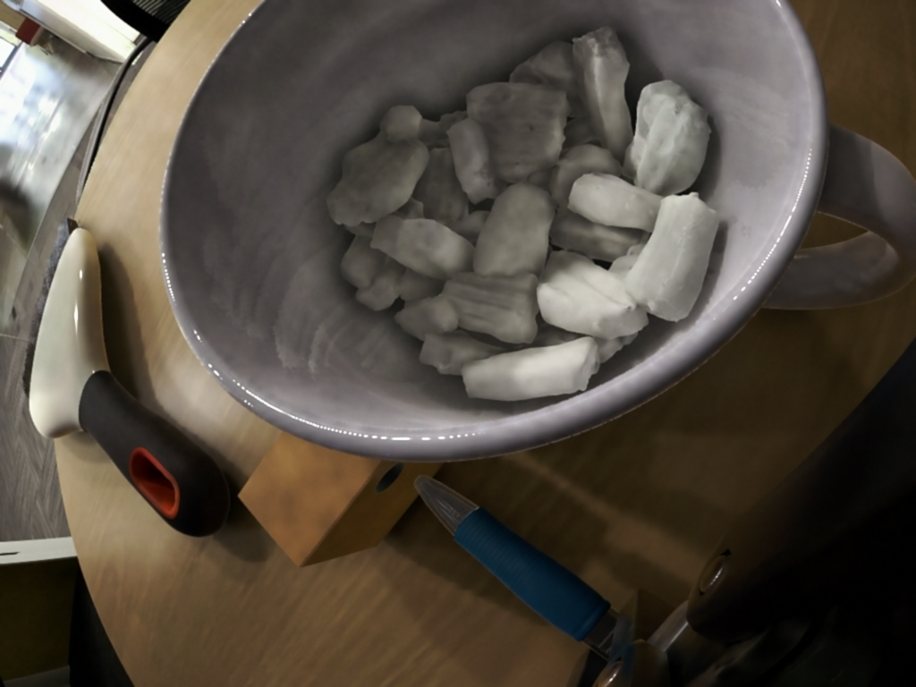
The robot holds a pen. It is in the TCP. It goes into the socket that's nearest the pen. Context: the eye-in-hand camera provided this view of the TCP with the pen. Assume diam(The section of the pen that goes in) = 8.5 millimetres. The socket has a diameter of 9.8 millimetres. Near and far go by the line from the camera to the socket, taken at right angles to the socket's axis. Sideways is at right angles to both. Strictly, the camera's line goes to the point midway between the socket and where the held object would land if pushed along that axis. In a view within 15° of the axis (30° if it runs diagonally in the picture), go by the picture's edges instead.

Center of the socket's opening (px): (389, 477)
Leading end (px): (419, 480)
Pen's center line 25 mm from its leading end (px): (493, 545)
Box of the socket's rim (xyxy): [375, 462, 403, 492]
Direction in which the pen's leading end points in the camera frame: [-0.70, -0.45, 0.55]
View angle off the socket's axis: 73°
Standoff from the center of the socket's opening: 5.5 mm
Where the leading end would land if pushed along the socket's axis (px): (403, 466)
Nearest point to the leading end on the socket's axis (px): (406, 492)

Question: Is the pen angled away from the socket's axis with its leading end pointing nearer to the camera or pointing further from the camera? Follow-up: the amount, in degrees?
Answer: 13° further

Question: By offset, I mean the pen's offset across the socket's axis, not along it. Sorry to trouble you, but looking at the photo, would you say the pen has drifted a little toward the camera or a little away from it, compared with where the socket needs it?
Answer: away
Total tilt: 13°
